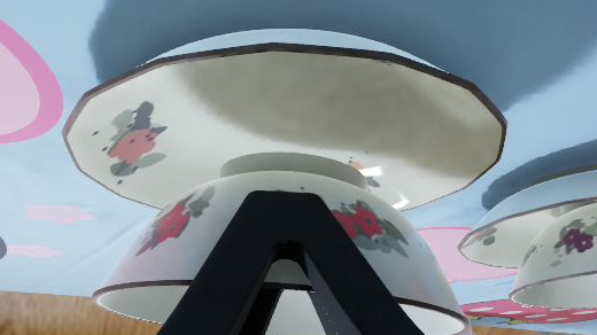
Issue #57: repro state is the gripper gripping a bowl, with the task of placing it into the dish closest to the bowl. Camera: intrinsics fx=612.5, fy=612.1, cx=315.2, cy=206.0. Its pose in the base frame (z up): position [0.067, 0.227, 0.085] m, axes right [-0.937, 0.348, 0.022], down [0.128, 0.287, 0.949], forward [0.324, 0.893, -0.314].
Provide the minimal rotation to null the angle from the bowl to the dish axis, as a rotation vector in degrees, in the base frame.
[-1, -5, 0]

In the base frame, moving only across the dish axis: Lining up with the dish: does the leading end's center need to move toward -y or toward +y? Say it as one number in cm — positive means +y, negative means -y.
0.2

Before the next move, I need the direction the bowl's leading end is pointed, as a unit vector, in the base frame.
[-0.08, 0.03, -1.00]

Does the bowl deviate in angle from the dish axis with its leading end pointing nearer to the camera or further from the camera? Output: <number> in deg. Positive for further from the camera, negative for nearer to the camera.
0

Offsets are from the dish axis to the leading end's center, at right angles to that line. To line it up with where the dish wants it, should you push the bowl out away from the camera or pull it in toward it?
Push out

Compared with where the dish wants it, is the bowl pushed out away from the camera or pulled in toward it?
Pulled in

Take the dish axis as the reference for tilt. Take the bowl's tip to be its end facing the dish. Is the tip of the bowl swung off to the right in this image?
Yes.
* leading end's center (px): (293, 181)
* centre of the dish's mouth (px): (289, 165)
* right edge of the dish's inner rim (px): (490, 164)
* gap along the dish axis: 0.5 cm
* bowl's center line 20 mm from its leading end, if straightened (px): (294, 253)
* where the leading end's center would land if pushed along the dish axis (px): (293, 162)
